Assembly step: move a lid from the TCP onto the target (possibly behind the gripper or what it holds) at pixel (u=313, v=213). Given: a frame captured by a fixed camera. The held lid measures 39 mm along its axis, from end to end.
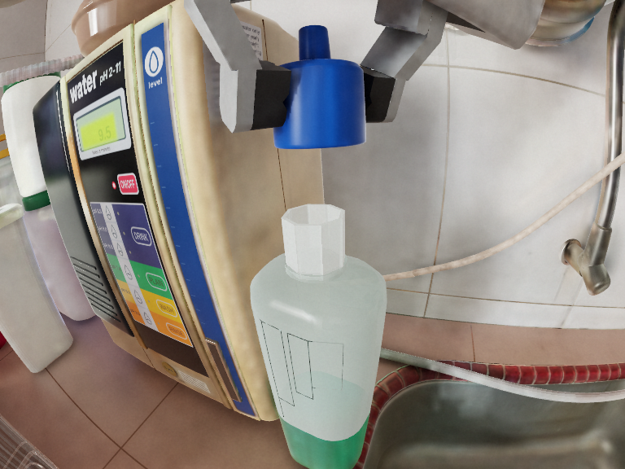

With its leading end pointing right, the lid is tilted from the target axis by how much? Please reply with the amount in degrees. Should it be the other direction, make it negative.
+1
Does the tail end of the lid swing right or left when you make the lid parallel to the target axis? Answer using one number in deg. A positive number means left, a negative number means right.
-1
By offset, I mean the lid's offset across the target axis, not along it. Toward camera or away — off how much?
6.9 mm toward the camera.
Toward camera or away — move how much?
6.9 mm away from the camera.
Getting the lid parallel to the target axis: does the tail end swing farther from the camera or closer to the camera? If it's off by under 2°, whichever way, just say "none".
none
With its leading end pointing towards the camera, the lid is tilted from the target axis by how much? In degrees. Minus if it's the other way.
+1
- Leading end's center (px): [320, 143]
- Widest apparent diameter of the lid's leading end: 92 px
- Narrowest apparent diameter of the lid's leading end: 8 px
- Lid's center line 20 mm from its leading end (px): [316, 81]
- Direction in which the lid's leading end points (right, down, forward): [0.06, 0.92, 0.39]
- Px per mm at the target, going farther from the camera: 1.0
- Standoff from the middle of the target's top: 26.1 mm
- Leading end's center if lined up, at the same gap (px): [309, 142]
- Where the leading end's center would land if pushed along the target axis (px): [323, 220]
